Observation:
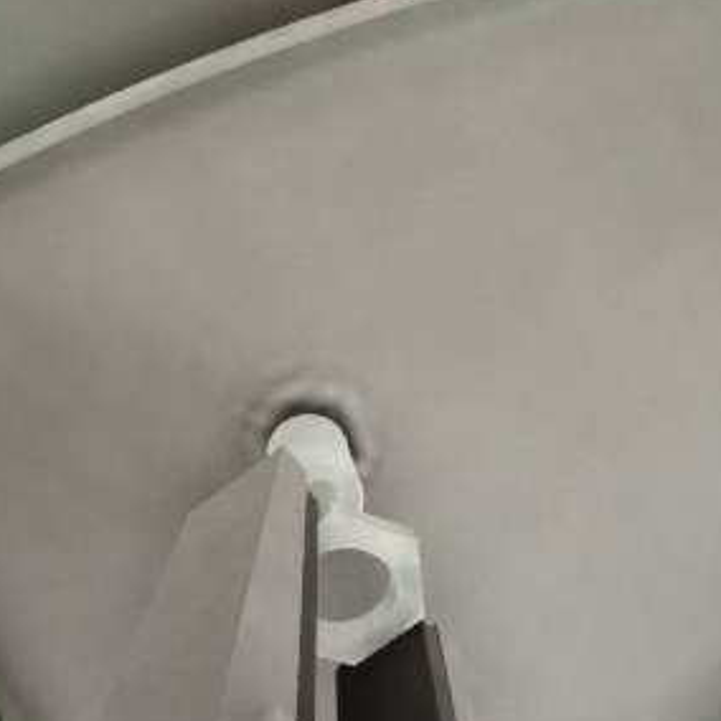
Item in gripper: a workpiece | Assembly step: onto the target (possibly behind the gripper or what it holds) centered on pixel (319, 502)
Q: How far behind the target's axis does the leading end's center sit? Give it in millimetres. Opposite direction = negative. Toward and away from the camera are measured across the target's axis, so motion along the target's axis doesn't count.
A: +5.5

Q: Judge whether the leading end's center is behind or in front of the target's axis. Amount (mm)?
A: Behind, 5.5 mm

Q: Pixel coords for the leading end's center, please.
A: [340, 579]

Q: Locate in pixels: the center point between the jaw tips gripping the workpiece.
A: [328, 587]

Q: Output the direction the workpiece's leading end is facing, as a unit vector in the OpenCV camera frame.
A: [-0.10, -0.32, 0.94]

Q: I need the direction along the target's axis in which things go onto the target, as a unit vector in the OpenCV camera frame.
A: [-0.11, -0.32, 0.94]

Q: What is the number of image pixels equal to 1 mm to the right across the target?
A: 8.4

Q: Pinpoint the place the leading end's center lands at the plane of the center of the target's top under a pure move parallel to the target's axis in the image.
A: [331, 541]
